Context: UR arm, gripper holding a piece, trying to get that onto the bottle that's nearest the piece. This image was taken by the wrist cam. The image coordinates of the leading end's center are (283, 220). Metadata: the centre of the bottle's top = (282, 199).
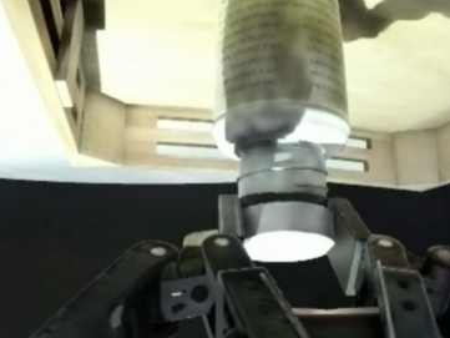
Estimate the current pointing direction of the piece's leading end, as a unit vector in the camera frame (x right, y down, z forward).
[0.01, -0.95, 0.31]

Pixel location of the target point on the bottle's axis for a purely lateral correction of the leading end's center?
(282, 221)

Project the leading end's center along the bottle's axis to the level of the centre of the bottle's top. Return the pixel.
(282, 199)

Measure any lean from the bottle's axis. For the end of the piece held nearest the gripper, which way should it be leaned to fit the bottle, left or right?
left

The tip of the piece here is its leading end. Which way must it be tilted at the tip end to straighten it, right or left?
right

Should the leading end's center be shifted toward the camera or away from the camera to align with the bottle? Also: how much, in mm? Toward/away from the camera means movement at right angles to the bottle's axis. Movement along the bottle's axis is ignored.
Can't tell exactly from this view: probably between 1.0 mm toward and 11.0 mm away. I'd look again from closer, or from another side.

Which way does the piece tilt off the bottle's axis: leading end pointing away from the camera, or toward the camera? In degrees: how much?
away, 13°
